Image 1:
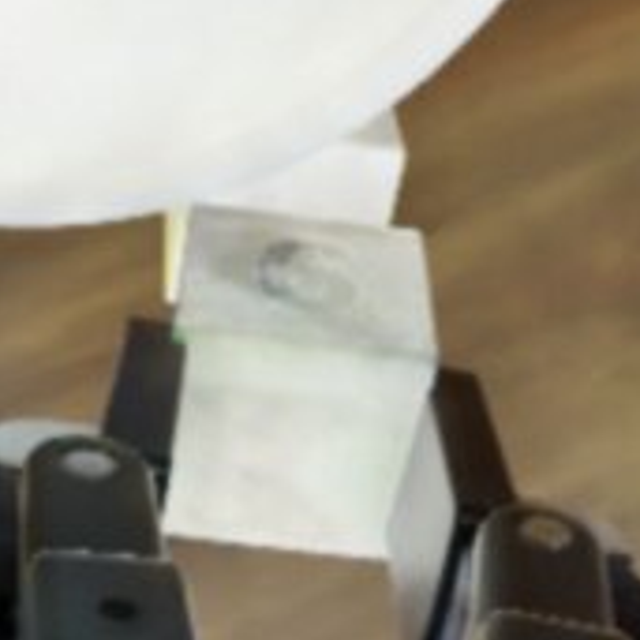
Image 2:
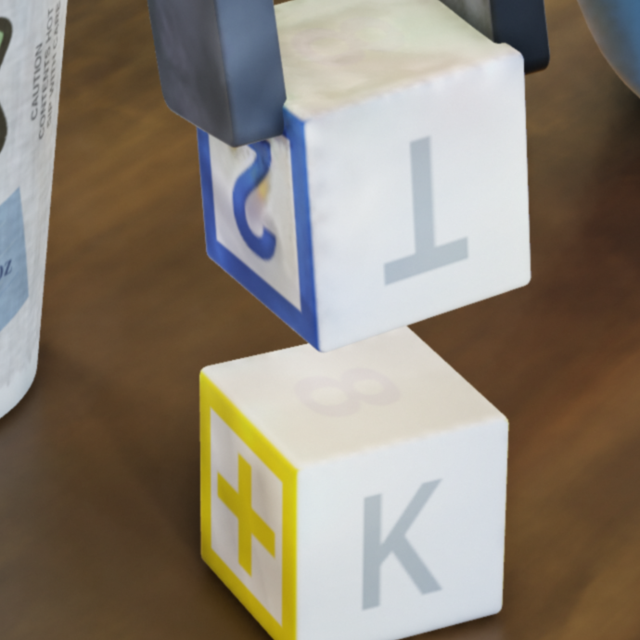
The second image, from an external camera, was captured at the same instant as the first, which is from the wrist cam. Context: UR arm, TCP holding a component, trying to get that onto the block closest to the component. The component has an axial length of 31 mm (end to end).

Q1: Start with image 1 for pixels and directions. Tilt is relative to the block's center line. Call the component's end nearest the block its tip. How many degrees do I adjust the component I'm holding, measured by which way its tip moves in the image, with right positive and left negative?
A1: -4°
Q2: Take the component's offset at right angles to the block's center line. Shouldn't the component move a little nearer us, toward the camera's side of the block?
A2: Yes
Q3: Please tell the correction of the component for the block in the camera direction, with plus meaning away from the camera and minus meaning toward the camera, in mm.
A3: -3 mm
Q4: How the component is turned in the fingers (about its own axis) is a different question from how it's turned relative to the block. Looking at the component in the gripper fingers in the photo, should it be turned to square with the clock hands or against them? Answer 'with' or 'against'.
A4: with
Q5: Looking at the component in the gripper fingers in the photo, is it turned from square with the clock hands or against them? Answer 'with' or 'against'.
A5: against
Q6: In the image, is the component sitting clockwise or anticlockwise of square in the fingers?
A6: anticlockwise
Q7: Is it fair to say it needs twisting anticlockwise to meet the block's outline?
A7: No
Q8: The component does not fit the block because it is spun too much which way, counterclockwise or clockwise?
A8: counterclockwise
